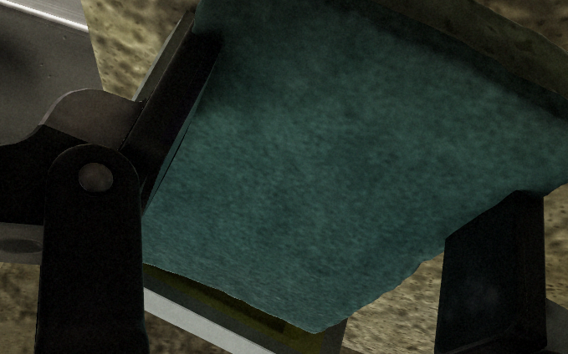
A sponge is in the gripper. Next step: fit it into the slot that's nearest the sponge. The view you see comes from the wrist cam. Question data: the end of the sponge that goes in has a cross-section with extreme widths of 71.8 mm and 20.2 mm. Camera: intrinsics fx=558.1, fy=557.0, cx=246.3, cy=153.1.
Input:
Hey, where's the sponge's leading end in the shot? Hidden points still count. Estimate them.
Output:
(225, 269)
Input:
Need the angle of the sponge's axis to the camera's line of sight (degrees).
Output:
27.7°
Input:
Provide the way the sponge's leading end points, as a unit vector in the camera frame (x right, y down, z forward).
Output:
[-0.33, 0.52, 0.78]
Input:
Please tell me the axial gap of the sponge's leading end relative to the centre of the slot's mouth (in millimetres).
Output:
8.3 mm
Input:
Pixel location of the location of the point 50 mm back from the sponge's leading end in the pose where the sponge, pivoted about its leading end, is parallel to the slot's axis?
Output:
(312, 235)
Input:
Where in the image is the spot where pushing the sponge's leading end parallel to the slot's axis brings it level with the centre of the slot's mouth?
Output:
(214, 273)
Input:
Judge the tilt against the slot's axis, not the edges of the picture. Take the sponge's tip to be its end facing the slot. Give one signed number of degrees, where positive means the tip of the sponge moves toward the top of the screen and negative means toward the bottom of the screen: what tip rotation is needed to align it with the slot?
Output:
12.8
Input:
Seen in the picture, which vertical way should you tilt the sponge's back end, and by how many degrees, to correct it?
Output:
Down, 12.8°
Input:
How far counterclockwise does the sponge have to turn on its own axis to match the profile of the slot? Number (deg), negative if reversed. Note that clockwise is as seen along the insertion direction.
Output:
-1.2
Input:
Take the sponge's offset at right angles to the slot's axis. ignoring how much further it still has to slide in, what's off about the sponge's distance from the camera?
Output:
it's too close
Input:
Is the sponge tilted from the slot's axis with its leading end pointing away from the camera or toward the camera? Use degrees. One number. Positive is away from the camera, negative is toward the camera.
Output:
3.0
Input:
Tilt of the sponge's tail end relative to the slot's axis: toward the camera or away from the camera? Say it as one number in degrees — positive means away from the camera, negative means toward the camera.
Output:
-3.0
